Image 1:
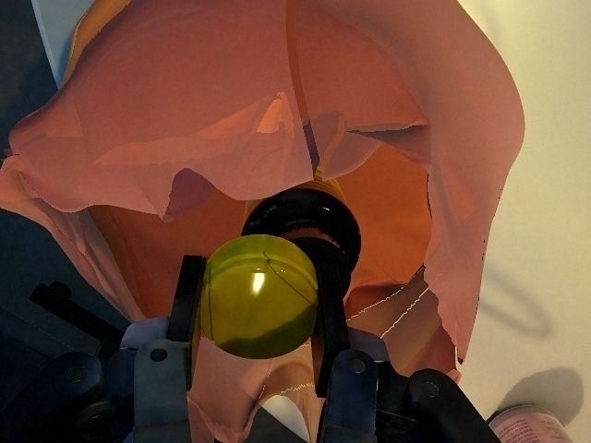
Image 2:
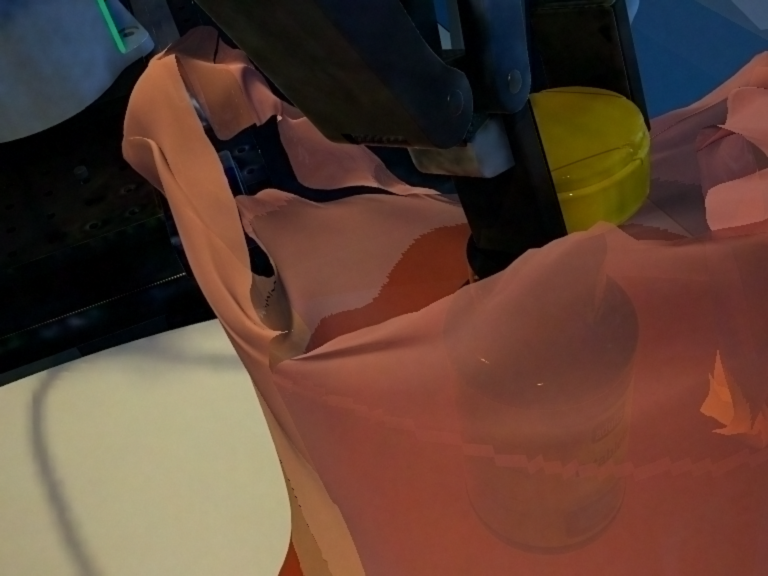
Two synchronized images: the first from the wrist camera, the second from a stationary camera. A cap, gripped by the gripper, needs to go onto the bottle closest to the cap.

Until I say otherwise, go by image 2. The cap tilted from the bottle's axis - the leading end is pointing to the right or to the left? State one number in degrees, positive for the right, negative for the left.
+6
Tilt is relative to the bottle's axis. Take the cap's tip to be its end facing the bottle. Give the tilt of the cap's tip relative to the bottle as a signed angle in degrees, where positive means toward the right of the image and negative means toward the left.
+6°
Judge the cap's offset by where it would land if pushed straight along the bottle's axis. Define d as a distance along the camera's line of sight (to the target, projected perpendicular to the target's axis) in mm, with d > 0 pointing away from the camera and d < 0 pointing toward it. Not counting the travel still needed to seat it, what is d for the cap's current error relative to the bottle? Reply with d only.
15
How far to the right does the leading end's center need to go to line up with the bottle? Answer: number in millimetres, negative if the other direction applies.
-7
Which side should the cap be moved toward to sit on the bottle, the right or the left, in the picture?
left
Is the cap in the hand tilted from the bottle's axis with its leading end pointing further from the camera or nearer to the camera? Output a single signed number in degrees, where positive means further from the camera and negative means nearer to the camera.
-4
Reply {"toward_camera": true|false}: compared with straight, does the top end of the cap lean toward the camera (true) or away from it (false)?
{"toward_camera": false}
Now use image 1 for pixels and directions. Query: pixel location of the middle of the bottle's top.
(306, 278)
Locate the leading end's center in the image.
(260, 283)
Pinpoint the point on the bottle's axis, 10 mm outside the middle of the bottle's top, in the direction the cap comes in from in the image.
(308, 292)
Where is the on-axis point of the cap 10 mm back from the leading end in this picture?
(259, 301)
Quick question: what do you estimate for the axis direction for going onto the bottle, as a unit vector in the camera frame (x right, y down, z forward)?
[-0.05, -0.37, 0.93]
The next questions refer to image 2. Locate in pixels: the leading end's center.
(564, 189)
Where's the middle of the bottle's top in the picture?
(535, 246)
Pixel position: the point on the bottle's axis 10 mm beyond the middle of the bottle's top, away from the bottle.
(534, 214)
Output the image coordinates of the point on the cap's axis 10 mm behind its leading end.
(559, 154)
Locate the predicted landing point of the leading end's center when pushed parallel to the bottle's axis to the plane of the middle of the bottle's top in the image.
(564, 204)
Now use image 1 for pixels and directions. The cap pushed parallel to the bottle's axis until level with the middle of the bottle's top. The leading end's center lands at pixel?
(260, 277)
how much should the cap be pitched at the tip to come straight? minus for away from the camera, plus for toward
-7°
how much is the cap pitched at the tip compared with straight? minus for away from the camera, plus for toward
+7°
